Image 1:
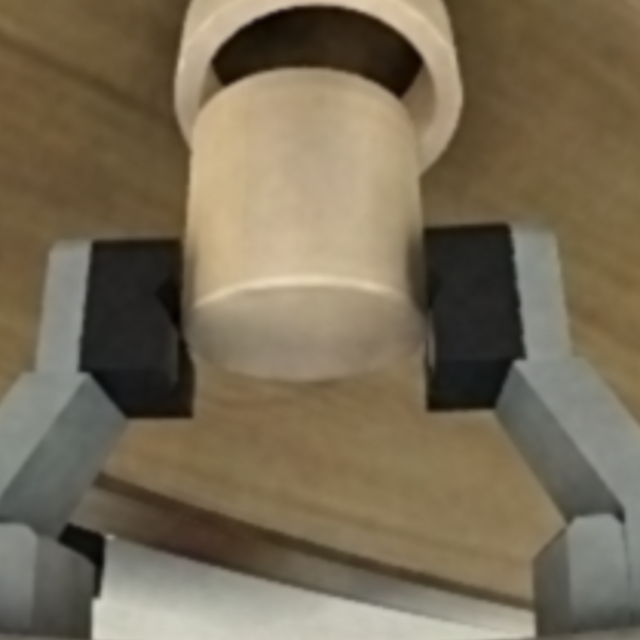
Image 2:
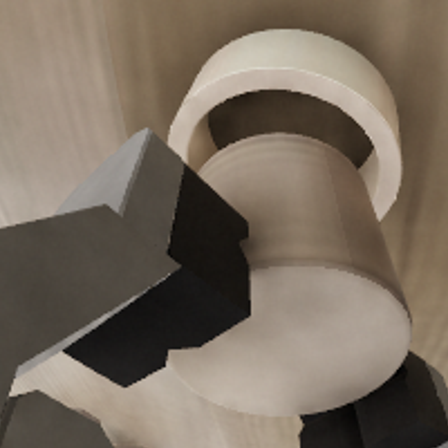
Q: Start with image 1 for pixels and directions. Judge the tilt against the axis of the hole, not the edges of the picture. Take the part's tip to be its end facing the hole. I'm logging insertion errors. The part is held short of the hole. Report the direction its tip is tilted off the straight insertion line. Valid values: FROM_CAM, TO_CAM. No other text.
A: TO_CAM
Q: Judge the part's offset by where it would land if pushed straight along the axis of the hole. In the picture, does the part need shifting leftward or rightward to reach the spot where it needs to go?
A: It needs shifting rightward.
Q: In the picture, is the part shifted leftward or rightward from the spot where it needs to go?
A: It's shifted leftward.
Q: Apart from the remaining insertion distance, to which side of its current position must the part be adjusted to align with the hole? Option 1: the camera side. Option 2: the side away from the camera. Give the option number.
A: 2
